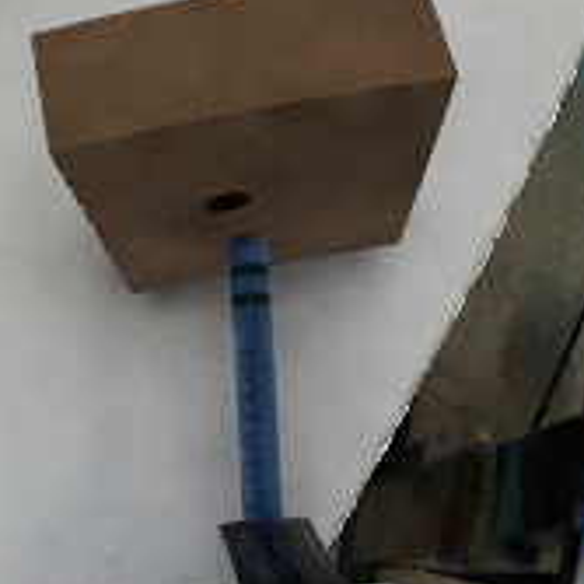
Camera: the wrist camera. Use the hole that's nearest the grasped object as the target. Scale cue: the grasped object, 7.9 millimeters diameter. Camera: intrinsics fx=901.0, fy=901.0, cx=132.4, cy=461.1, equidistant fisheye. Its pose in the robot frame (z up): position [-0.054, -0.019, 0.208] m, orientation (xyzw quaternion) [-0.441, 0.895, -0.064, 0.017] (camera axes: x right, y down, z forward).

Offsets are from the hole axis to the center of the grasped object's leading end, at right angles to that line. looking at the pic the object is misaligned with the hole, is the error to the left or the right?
to the right

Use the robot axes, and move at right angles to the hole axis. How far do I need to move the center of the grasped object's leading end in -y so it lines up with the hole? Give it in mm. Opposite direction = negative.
-3.3

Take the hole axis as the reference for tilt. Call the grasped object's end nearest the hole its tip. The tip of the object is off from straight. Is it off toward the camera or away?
toward

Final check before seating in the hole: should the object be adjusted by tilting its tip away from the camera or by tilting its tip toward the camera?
It should be adjusted by tilting its tip 3° away from the camera.

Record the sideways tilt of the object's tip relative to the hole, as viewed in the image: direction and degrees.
Right, 8°

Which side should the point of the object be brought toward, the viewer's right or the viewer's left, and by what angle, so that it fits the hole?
The viewer's left, 8°

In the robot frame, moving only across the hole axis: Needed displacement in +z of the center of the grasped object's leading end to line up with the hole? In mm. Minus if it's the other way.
7.2

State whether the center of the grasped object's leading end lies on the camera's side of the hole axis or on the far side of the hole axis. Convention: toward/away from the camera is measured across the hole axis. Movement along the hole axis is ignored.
far side

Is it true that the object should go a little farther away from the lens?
No

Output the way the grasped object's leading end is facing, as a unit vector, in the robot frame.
[0.82, -0.57, 0.09]

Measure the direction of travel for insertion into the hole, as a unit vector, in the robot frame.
[0.88, -0.47, 0.00]

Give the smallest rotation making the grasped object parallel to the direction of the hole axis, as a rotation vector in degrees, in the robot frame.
[2, 4, 7]

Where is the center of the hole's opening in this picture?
(227, 202)

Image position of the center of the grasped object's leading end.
(246, 237)

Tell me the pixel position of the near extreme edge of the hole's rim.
(225, 193)

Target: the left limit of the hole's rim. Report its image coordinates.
(204, 207)

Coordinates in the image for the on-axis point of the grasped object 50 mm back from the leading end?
(261, 492)

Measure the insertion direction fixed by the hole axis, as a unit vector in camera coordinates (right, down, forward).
[-0.17, -0.98, 0.12]

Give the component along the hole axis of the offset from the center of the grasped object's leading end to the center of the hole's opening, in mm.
5.0 mm

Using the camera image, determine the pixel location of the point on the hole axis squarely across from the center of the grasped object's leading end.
(233, 226)

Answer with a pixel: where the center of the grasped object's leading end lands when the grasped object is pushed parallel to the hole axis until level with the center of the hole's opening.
(241, 214)
